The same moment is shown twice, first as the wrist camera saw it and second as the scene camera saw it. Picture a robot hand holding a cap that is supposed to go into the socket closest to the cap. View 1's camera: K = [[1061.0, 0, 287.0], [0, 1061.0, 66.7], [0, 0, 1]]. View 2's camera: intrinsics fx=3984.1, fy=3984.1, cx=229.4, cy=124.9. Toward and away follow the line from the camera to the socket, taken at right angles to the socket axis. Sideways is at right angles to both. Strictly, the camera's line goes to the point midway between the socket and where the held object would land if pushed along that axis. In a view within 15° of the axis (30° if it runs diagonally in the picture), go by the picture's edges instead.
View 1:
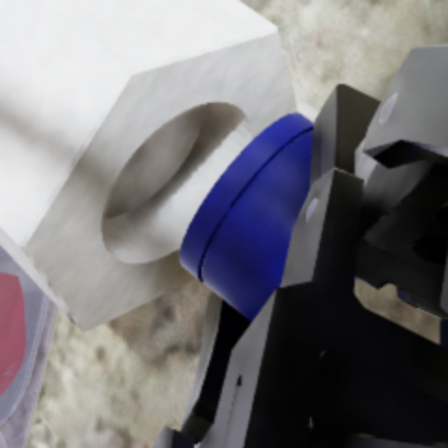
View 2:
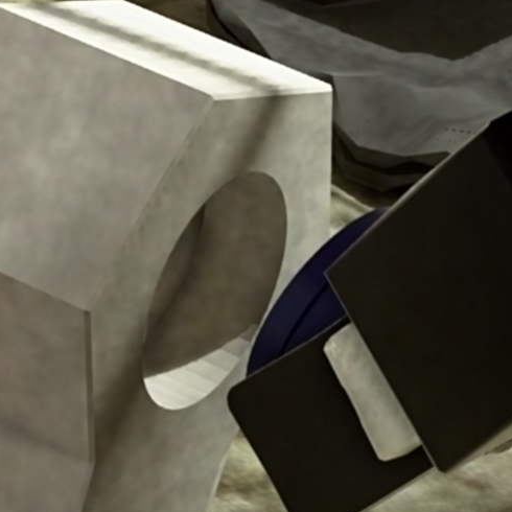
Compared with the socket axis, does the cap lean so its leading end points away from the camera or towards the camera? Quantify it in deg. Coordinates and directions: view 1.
towards, 14.0°

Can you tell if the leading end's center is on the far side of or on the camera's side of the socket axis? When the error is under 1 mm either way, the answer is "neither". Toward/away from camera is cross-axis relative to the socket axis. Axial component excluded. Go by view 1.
camera's side

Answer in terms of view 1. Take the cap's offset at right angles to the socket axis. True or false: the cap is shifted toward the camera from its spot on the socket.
True

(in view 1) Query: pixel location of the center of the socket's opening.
[180, 184]

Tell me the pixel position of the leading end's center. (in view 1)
[244, 190]

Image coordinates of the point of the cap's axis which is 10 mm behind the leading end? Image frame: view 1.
[291, 227]

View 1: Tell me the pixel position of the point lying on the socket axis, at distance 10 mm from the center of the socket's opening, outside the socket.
[218, 217]

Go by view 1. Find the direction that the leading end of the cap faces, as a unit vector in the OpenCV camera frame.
[-0.77, -0.56, 0.30]

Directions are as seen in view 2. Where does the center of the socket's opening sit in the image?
[216, 290]

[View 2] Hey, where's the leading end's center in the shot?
[329, 305]

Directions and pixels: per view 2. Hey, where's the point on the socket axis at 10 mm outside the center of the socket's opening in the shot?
[279, 318]

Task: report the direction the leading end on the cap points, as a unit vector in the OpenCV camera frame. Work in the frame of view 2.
[-0.72, -0.56, 0.41]

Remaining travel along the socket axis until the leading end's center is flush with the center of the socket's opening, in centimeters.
1.30 cm

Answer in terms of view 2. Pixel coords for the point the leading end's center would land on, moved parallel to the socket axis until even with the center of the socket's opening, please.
[247, 269]

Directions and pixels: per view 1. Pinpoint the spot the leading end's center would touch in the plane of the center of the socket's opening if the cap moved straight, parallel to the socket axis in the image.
[194, 148]
